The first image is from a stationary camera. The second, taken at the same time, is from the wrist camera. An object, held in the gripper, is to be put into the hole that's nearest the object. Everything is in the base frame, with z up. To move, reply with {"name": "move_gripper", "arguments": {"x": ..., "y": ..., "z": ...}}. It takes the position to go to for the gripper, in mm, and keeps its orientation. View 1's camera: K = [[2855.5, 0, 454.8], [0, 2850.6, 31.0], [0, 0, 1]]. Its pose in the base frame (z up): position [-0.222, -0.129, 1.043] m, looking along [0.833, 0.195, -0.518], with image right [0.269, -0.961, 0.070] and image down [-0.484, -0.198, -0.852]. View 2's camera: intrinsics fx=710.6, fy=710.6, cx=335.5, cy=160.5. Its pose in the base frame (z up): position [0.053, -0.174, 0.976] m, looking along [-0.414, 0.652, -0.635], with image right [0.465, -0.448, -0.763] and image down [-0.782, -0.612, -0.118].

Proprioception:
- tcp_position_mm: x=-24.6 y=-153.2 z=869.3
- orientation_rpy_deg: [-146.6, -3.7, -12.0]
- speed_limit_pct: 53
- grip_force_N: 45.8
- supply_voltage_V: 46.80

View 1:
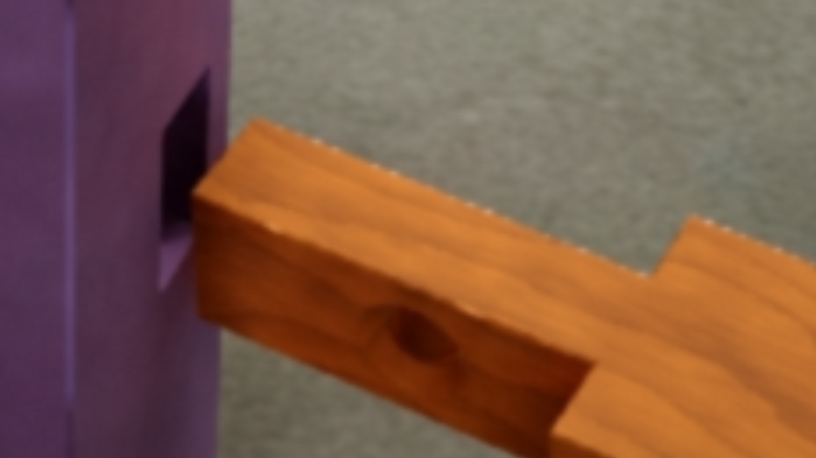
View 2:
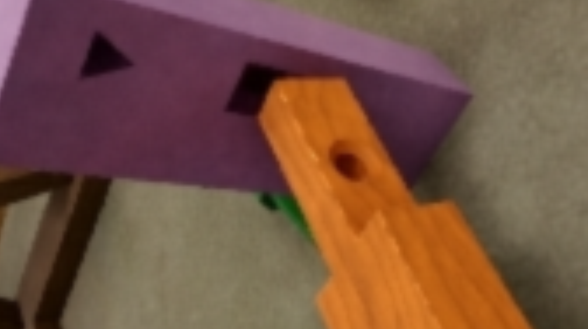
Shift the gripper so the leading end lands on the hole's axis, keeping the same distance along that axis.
{"name": "move_gripper", "arguments": {"x": -27.2, "y": -153.2, "z": 874.6}}
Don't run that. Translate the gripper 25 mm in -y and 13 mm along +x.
{"name": "move_gripper", "arguments": {"x": -11.6, "y": -178.2, "z": 869.3}}
